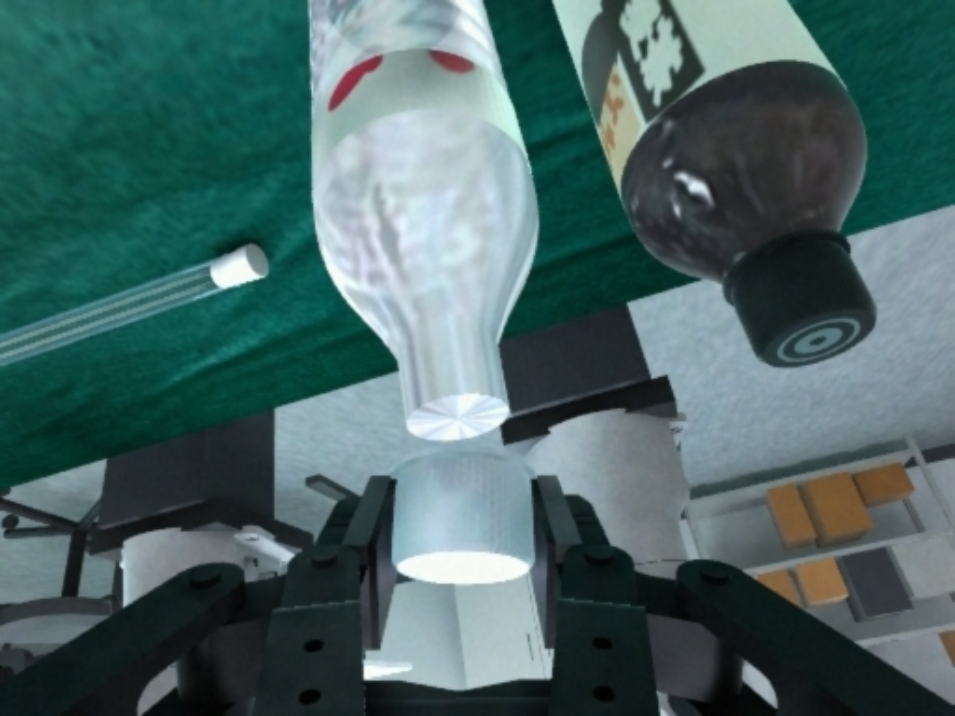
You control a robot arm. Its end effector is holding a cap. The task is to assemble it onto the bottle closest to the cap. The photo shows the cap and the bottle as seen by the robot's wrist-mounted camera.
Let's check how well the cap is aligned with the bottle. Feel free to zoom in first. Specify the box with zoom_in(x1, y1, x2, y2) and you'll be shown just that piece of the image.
zoom_in(330, 300, 630, 600)
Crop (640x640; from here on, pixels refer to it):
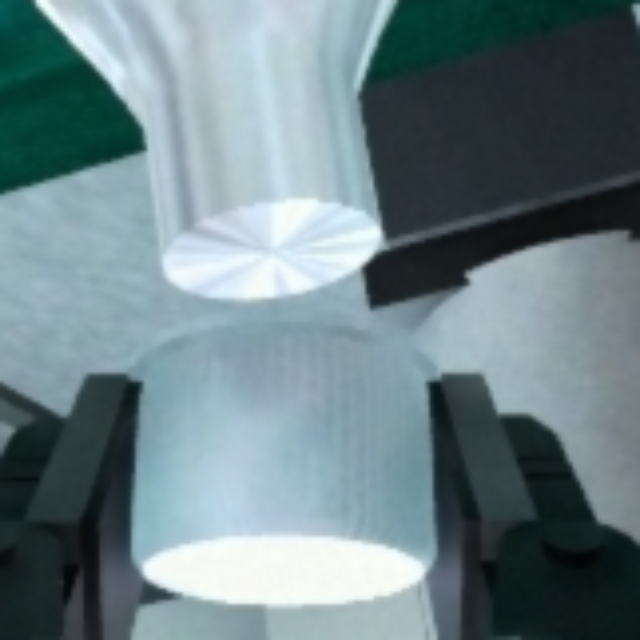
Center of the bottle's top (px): (272, 254)
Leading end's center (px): (285, 371)
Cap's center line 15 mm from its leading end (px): (283, 505)
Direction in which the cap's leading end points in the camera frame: [0.00, -0.85, 0.53]
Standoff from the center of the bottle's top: 14.9 mm
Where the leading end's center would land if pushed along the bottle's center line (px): (267, 251)
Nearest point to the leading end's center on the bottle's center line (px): (290, 373)
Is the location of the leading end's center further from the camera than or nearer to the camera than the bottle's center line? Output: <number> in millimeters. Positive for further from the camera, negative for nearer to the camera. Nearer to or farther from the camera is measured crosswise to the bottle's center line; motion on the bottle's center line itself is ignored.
-1.0
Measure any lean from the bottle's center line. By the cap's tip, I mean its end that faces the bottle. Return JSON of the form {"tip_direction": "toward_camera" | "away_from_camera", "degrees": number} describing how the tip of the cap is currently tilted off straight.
{"tip_direction": "away_from_camera", "degrees": 2}
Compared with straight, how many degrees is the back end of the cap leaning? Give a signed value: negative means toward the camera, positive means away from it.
-2°
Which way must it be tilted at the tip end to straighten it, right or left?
left
